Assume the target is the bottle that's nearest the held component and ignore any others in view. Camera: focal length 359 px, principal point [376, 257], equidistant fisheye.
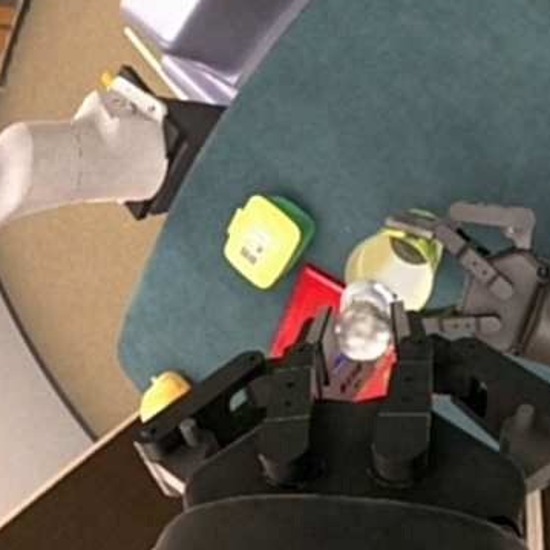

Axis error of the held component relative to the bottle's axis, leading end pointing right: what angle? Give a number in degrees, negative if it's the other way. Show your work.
Leading end at [364, 326]
10 mm back along its center line: [363, 334]
If it were straight, that would be at [358, 335]
The difference has a component of 5.3 px right
At about 2.02 px/mm, that's 5.3 / 2.02 = 2.6 mm
Its back end leans asin(2.6 / 10) = 15° that way, so its leading end points left
So: -15
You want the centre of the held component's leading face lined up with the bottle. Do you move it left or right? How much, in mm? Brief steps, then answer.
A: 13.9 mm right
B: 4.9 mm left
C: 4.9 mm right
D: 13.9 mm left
Leading end at [364, 326], bottle at [362, 314]
Gap along the axis ≈ 12.6 mm
Pushed straight on, it lands at [371, 316]
Its miss has a component of 8.9 px right
Scale that way ≈ 1.81 px/mm
Offset = 8.9 / 1.81 = 4.9 mm
So: B
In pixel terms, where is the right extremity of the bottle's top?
[384, 317]
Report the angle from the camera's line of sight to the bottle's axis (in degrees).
30°
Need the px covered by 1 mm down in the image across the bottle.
1.7
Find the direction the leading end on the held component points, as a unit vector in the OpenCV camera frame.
[0.00, -0.20, 0.98]
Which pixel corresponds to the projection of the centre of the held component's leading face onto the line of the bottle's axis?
[354, 324]
